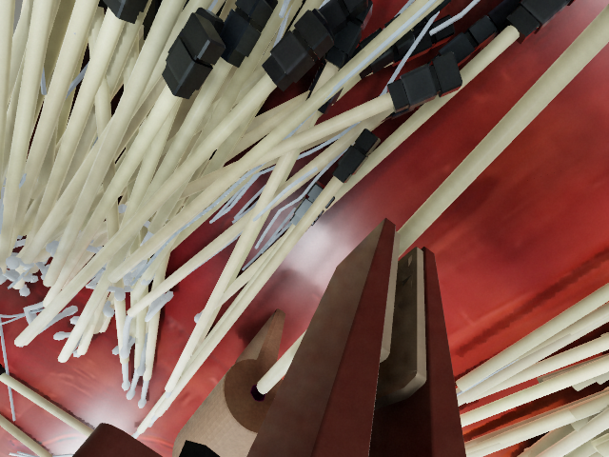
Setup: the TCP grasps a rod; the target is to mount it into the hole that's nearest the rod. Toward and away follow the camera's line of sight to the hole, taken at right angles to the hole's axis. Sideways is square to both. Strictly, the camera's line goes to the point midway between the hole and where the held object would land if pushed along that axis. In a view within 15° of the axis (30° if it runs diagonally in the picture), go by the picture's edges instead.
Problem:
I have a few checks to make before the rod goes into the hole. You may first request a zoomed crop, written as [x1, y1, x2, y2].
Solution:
[220, 350, 320, 450]
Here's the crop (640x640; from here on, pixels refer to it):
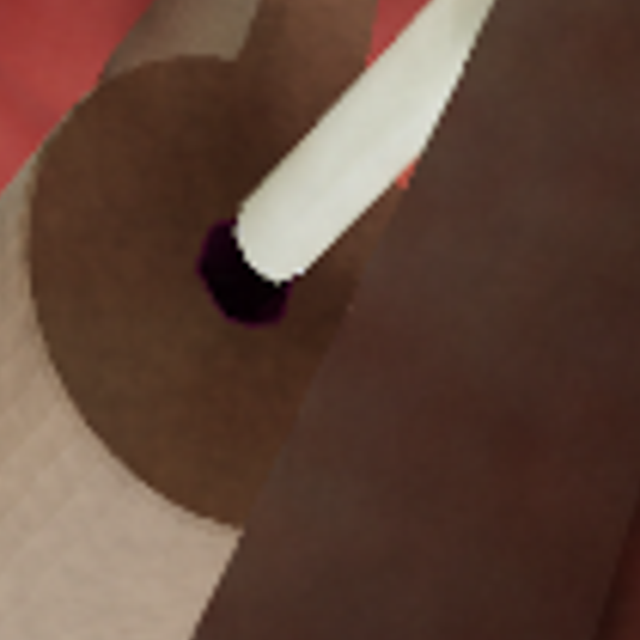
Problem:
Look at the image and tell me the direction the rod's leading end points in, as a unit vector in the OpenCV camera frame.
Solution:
[-0.56, 0.74, 0.38]
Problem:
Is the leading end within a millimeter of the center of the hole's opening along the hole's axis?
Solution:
no
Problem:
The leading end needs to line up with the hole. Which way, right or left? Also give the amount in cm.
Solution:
right, 0.02 cm
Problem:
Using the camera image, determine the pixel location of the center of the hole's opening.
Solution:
(246, 272)
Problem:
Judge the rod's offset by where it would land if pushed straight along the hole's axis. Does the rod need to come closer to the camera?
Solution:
No.
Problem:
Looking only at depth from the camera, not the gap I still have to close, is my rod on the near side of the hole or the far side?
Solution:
It's on the near side.
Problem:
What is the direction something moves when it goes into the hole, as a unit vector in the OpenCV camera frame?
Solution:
[-0.55, 0.75, 0.37]
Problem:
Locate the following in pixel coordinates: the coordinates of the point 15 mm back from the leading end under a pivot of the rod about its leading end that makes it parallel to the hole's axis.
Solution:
(406, 90)
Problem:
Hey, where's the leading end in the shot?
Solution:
(273, 237)
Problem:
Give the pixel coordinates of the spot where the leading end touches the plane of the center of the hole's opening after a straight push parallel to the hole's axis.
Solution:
(217, 299)
